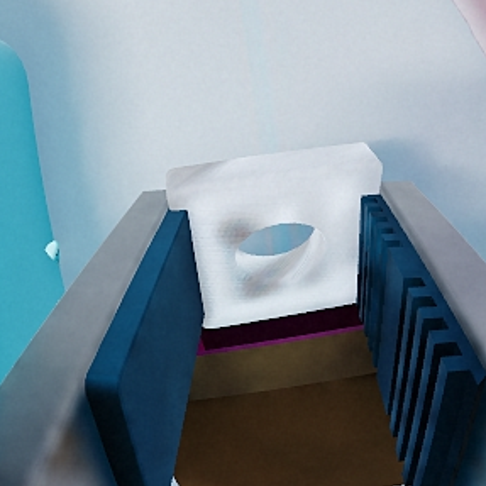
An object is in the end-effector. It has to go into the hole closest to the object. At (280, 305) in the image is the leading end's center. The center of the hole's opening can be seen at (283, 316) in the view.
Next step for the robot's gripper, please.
Swing the object's rear end 7 degrees left and 8 degrees away from the camera, pivoting on its leading end. Turn it 9 degrees clockwise, as seen from its rear end. Then guide it straight in.

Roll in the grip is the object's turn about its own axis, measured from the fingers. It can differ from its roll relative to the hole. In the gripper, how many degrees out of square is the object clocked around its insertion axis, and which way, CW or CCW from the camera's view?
11° CCW

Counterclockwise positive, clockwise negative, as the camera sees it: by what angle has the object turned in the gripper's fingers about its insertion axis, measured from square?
11°

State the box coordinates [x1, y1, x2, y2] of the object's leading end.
[198, 279, 362, 332]

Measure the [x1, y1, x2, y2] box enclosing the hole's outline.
[184, 280, 388, 353]

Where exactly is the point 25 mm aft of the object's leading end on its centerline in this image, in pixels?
(275, 188)

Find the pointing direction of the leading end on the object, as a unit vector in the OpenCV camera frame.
[0.06, 0.78, 0.62]

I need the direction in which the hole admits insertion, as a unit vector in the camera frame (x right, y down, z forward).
[0.20, 0.83, 0.51]

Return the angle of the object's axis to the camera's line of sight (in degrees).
46 degrees

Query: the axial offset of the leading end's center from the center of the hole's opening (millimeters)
3.0 mm

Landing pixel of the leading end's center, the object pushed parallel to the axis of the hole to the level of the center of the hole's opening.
(283, 317)
